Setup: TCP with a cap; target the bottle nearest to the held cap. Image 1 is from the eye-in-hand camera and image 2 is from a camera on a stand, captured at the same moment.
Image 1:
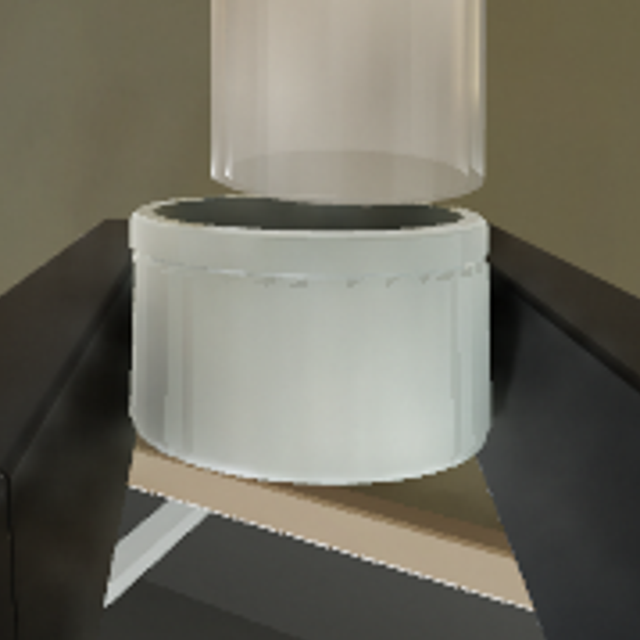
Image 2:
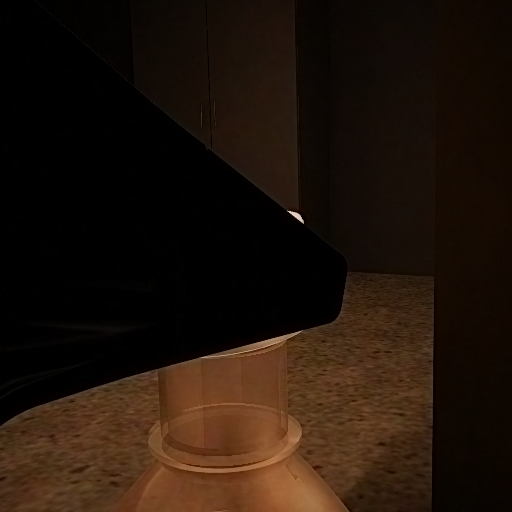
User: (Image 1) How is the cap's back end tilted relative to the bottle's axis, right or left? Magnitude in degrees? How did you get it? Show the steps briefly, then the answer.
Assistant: Leading end at (305, 211)
10 mm back along its center line: (305, 322)
If it were straight, that would be at (305, 317)
The difference has a component of 1.0 px right
At about 10.87 px/mm, that's 1.0 / 10.87 = 0.1 mm
Its back end leans asin(0.1 / 10) = 1° that way, so its leading end points left
Answer: Right, 1°
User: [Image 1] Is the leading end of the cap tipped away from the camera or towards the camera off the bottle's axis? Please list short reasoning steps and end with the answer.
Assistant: Leading end at (305, 211)
10 mm back along its center line: (305, 322)
If it were straight, that would be at (305, 317)
The difference has a component of 5.0 px towards the camera
At about 3.78 px/mm, that's 5.0 / 3.78 = 1.3 mm
Its back end leans asin(1.3 / 10) = 7° that way, so its leading end points away from the camera
Answer: Away
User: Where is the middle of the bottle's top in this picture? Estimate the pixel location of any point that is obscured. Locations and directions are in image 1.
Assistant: (345, 173)
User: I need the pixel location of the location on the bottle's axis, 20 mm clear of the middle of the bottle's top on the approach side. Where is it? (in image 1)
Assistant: (343, 385)
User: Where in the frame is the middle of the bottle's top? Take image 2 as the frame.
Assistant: (221, 339)
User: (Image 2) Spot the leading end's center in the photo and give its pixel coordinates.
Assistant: (229, 325)
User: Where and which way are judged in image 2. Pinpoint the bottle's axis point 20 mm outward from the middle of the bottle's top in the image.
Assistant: (218, 235)
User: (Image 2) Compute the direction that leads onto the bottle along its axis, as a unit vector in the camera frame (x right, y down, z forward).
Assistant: [0.03, 0.99, 0.13]
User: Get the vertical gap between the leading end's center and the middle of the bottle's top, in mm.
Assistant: 3.5 mm
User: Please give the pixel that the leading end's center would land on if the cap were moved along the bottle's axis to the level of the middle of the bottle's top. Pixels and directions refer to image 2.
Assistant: (229, 343)
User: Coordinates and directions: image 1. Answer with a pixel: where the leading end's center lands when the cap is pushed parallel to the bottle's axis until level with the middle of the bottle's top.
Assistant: (305, 173)
